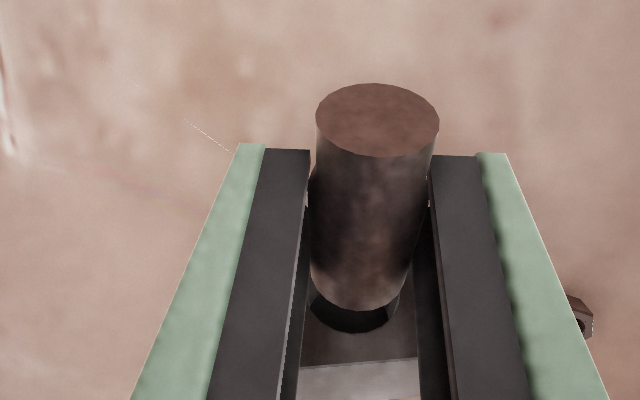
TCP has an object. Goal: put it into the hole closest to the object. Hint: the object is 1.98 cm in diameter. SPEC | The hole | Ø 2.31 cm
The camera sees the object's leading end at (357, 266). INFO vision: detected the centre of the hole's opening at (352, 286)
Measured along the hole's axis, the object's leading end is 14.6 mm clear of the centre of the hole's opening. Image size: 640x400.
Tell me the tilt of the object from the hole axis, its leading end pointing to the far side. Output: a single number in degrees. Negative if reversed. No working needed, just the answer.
-1

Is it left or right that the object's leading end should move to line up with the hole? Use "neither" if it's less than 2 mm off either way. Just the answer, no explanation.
neither

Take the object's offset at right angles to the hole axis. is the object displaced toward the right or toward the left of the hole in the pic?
toward the right

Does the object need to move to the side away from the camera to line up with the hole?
Yes

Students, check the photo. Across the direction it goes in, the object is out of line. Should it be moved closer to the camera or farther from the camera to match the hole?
Farther
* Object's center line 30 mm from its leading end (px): (371, 159)
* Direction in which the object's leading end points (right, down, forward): [0.00, 0.67, 0.74]
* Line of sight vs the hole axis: 29 degrees
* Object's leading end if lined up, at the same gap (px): (356, 253)
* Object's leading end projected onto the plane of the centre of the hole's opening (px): (353, 299)
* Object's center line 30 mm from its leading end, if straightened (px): (371, 161)
